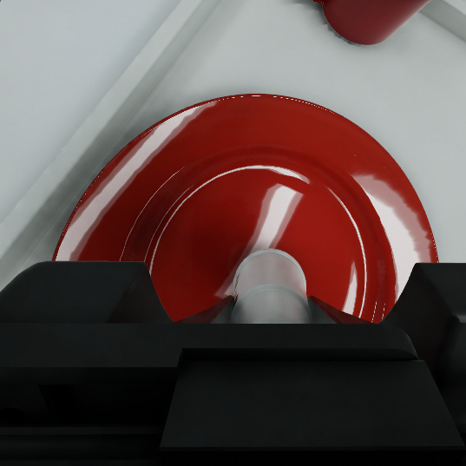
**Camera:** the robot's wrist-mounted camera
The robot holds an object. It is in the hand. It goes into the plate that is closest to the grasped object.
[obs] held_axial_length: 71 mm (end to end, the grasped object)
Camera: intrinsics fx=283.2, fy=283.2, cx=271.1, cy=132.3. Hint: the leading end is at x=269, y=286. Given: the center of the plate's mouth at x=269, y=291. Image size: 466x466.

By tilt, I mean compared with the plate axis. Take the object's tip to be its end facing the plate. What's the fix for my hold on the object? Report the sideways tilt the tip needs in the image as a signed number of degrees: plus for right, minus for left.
-10°
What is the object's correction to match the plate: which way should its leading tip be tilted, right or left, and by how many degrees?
Left, 10 degrees
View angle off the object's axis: 21°
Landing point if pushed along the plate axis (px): x=267, y=282
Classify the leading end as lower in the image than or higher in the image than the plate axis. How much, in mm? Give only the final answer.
Higher, 5.4 mm
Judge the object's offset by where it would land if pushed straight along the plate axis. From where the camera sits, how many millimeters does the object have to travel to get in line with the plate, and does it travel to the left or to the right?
1.4 mm, to the right
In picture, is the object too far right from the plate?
No
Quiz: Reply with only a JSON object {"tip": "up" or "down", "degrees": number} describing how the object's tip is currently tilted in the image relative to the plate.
{"tip": "up", "degrees": 6}
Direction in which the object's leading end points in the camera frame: [-0.03, 0.13, 0.99]
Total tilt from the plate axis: 12°
